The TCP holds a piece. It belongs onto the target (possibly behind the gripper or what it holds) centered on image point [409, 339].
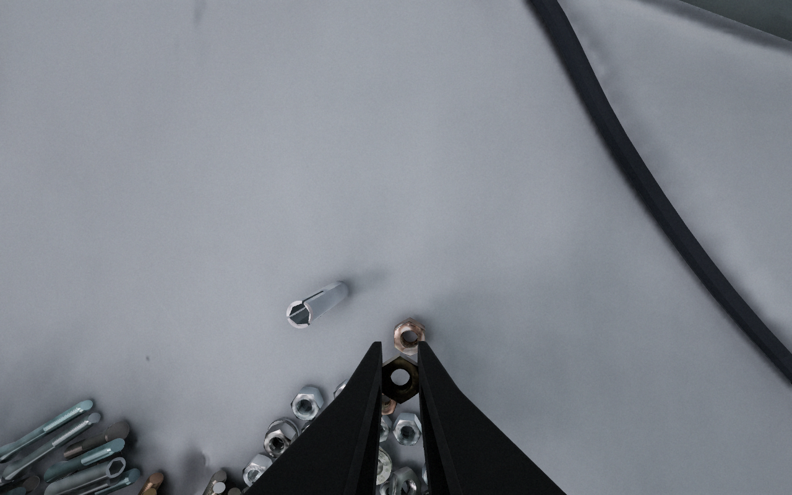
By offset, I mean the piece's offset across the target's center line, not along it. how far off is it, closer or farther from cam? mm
farther, 4.0 mm
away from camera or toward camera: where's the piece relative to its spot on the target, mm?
away from camera, 4.0 mm
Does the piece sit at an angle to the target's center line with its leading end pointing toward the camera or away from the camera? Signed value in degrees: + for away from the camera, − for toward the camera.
13
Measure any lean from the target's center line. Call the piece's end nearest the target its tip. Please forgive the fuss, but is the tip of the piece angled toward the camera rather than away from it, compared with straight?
No
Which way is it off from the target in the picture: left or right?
Left
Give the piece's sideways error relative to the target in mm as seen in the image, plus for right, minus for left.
-1.6 mm
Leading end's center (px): (400, 374)
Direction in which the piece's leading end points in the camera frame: [0.01, 0.17, 0.99]
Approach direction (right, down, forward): [0.11, -0.04, 0.99]
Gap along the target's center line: 28.1 mm
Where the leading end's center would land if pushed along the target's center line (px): (405, 346)
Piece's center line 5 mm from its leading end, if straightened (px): (399, 381)
